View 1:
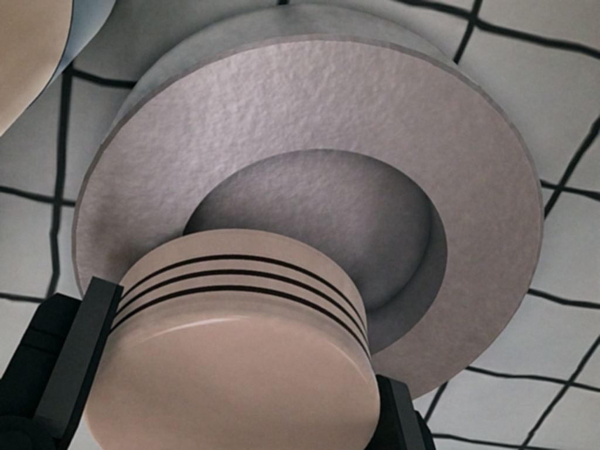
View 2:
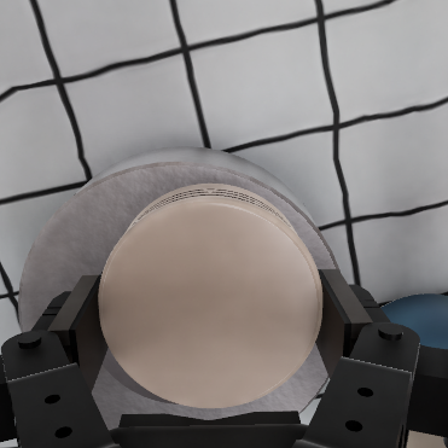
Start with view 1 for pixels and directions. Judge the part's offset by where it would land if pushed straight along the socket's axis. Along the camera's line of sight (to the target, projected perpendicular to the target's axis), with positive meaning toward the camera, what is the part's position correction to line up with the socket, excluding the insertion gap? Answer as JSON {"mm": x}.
{"mm": 12.2}
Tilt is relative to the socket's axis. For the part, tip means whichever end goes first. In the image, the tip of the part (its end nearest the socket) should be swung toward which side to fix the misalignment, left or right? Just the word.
left
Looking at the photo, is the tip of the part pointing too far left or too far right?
It's pointing too far right.
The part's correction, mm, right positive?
19.2 mm
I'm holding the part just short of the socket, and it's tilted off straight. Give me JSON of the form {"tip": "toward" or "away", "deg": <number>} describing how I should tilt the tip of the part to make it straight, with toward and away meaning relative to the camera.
{"tip": "away", "deg": 4}
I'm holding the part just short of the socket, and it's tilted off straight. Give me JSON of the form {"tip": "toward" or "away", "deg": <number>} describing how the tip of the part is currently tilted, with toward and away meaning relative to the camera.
{"tip": "toward", "deg": 4}
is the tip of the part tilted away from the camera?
no
